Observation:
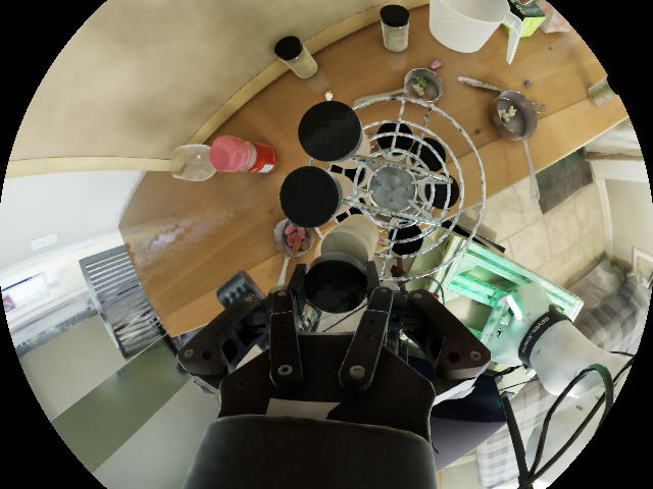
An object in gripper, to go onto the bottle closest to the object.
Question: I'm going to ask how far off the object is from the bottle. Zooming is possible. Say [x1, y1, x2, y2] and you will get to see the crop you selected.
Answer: [300, 220, 420, 340]
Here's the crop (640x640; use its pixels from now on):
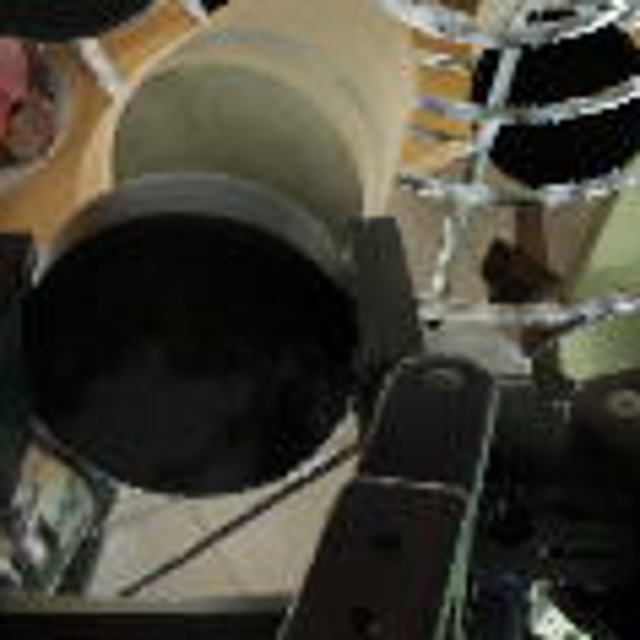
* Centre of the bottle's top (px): [237, 180]
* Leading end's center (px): [193, 319]
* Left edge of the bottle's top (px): [113, 169]
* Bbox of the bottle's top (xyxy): [115, 52, 367, 298]
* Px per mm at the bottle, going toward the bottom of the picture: 6.6
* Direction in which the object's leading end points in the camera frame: [0.09, -0.40, 0.91]
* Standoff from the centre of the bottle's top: 16.8 mm
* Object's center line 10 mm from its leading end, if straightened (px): [175, 349]
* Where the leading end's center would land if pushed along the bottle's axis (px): [219, 275]
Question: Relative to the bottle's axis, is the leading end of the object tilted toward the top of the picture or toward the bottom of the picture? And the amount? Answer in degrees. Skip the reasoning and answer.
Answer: 9° up
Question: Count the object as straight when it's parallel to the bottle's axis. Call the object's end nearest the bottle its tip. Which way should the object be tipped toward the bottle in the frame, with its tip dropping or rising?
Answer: dropping
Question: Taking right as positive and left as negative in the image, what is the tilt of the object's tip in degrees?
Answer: -10°
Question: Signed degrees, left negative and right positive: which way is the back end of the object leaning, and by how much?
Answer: +10°
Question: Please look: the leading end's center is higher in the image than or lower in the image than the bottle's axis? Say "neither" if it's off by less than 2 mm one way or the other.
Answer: Lower
